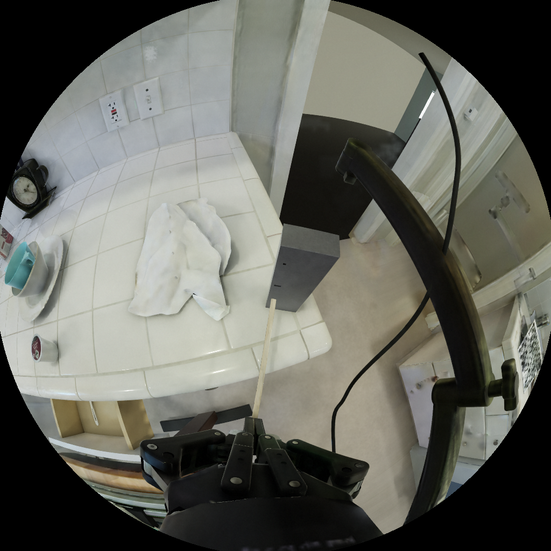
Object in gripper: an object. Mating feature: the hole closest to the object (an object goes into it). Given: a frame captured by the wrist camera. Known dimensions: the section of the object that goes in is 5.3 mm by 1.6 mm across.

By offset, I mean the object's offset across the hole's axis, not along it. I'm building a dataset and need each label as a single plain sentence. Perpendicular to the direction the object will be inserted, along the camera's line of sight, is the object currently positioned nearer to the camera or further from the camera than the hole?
It is positioned further from the camera.

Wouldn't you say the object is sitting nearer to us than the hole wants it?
No

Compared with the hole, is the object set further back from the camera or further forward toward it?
Further back

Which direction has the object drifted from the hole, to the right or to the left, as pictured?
It has drifted to the left.
